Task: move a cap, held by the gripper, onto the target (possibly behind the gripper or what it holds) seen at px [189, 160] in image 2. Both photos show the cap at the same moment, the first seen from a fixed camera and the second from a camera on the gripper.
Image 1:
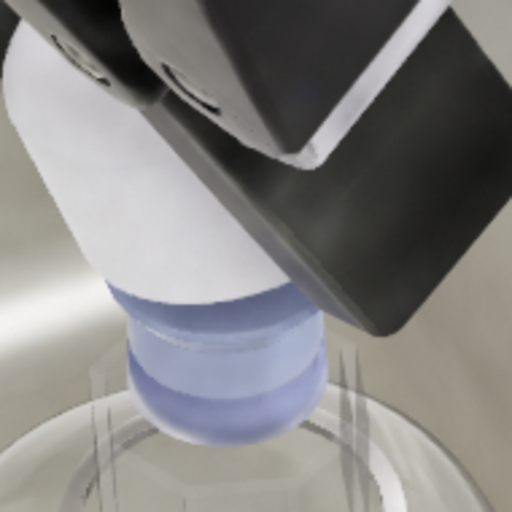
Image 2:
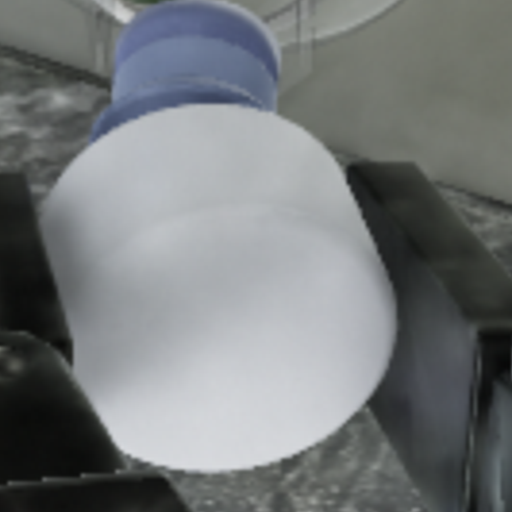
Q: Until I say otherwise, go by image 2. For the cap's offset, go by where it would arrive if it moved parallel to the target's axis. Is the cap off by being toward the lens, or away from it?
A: Away from the lens, 4.4 mm.

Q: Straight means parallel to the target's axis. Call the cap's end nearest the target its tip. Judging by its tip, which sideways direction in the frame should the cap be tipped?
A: Right

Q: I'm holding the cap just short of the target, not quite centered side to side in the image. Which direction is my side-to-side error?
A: Rightward.

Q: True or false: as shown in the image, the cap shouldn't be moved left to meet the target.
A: False

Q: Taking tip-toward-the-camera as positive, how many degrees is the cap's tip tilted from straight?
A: -14.6 degrees

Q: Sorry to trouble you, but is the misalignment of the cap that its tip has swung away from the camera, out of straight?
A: Yes

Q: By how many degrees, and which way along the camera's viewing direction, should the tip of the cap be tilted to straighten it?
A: 14.6° toward the camera
